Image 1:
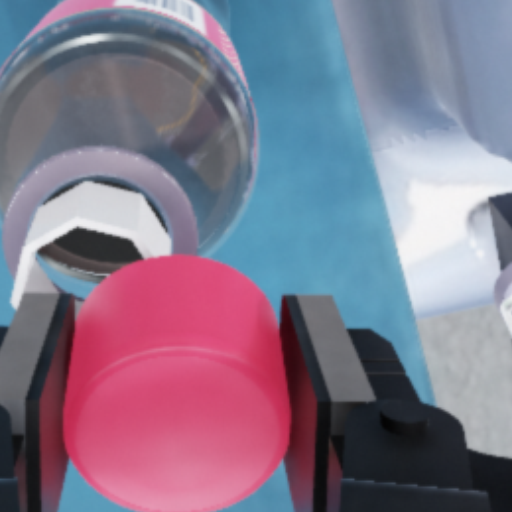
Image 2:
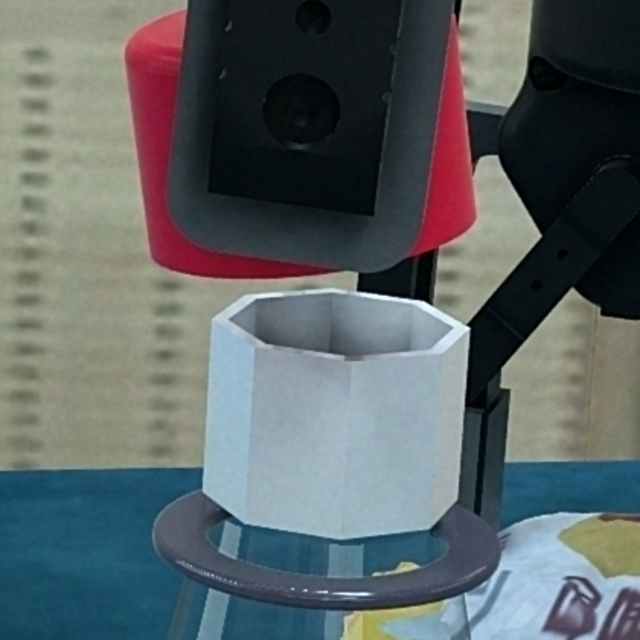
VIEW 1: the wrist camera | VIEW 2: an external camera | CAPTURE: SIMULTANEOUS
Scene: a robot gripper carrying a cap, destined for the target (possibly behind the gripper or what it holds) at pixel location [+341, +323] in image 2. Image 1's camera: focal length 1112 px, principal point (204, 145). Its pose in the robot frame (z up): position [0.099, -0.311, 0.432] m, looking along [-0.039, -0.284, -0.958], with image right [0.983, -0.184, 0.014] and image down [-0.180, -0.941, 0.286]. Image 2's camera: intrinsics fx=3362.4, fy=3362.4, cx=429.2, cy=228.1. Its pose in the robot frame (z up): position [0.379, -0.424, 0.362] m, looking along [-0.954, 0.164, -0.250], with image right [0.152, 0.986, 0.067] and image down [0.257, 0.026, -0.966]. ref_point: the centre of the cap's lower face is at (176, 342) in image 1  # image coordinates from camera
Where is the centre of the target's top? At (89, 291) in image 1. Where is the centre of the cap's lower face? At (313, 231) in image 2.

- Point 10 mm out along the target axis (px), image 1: (84, 319)
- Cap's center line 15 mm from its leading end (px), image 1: (177, 410)
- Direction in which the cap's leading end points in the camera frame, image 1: [-0.03, -0.45, 0.89]
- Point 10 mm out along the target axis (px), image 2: (347, 223)
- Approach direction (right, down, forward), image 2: [-0.07, 0.97, 0.25]
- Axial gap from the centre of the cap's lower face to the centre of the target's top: 12 mm
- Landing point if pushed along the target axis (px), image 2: (305, 362)
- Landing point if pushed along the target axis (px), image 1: (177, 306)
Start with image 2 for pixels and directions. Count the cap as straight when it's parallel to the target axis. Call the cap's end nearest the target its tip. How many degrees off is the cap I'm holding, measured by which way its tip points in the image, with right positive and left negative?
10.0°
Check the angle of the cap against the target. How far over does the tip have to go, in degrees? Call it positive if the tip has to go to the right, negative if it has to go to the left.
-10.0°
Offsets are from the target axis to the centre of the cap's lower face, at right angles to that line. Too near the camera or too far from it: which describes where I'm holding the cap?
Too near the camera.
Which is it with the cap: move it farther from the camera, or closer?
Move it farther from the camera, 14 mm.
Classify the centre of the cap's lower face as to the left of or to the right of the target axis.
Left
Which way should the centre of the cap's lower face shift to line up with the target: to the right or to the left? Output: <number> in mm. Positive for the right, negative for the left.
3
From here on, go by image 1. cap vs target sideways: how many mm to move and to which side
14 mm, left
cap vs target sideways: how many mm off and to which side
14 mm, right
